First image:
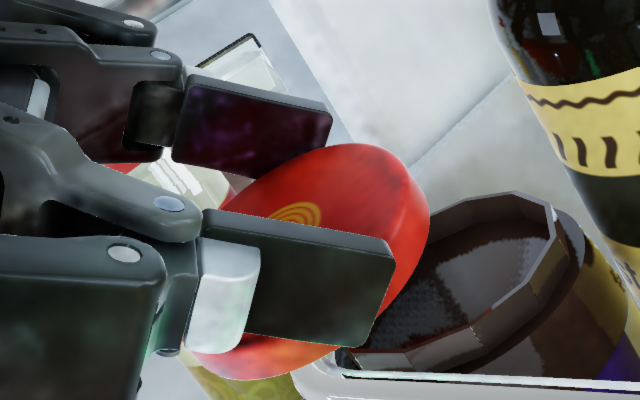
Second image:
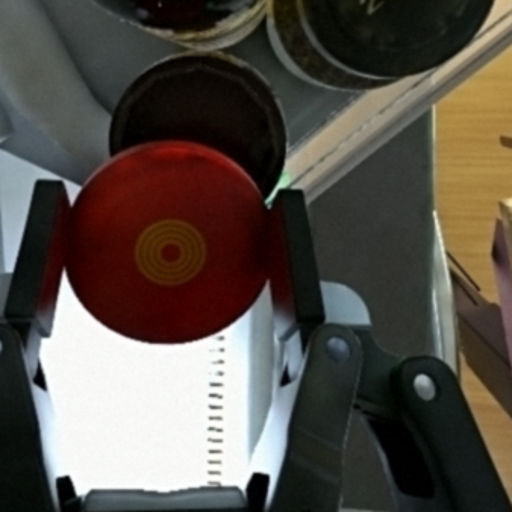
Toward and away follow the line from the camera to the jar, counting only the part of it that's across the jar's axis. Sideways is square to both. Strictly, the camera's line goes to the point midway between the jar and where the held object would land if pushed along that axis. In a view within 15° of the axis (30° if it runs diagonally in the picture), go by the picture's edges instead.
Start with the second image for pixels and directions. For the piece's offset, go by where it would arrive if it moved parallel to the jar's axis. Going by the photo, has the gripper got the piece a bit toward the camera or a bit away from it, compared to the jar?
A bit away from the camera, 26.2 mm.
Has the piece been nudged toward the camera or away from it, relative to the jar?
Away from it
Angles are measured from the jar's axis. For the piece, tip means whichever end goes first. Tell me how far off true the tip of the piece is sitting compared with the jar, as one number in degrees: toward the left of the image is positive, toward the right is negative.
10°
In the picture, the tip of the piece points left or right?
left
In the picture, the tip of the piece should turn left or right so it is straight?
right
